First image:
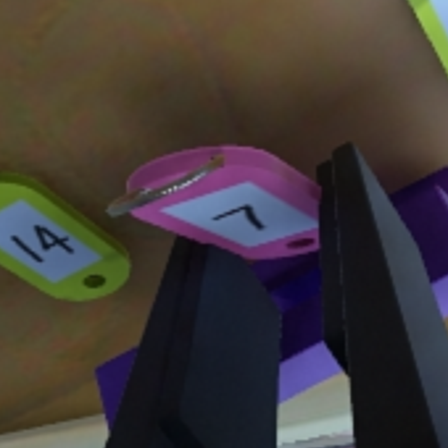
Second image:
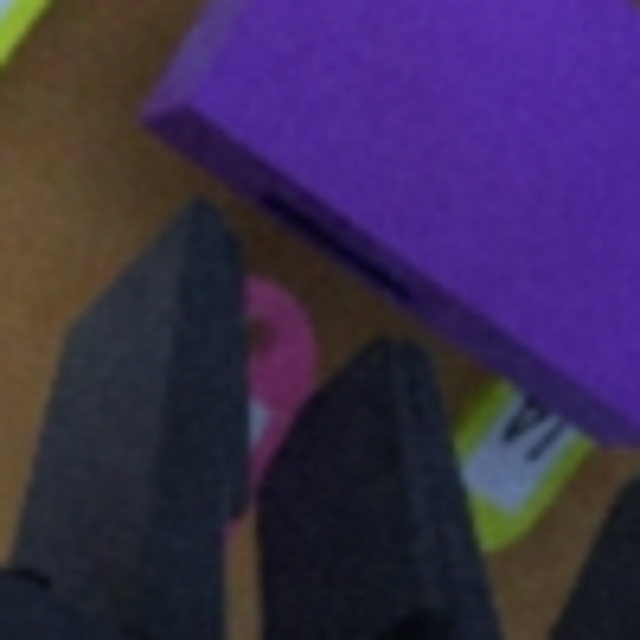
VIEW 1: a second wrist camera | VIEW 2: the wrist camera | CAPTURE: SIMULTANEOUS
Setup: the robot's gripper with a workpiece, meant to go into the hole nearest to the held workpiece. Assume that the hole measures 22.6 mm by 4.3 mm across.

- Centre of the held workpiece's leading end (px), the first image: [313, 242]
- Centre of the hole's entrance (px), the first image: [323, 277]
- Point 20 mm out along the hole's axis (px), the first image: [282, 264]
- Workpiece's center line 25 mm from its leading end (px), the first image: [251, 210]
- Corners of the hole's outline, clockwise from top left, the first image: [266, 294], [372, 237], [382, 259], [274, 316]
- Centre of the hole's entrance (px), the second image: [340, 249]
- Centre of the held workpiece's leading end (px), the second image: [277, 287]
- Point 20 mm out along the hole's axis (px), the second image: [255, 405]
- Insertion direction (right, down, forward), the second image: [0.46, -0.80, 0.37]
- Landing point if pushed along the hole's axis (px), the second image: [304, 239]
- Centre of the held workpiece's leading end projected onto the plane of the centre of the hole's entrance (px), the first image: [325, 247]

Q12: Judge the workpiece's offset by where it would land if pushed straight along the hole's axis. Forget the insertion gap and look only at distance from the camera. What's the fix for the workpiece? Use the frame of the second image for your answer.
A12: Move it toward the camera.

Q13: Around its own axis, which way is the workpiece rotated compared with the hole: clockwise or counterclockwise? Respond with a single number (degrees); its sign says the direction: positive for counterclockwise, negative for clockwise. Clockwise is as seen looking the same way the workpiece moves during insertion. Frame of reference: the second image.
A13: -12

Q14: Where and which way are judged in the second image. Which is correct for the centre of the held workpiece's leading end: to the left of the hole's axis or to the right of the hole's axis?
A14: Left

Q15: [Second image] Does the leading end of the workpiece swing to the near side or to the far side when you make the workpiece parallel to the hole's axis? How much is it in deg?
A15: 4° to the far side

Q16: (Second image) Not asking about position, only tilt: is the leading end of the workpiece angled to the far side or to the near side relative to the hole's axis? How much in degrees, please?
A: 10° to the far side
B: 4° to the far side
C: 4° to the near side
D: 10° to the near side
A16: C

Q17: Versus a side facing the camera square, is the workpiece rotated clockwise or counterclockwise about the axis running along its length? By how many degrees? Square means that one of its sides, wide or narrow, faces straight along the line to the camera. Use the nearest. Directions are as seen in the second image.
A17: 34° clockwise

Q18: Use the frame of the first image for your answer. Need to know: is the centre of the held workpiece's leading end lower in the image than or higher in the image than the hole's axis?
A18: Higher

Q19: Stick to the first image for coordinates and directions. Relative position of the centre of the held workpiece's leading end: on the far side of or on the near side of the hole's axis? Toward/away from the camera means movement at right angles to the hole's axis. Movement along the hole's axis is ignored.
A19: Far side

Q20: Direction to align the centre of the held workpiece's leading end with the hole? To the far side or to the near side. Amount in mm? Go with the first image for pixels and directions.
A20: 1.5 mm to the near side
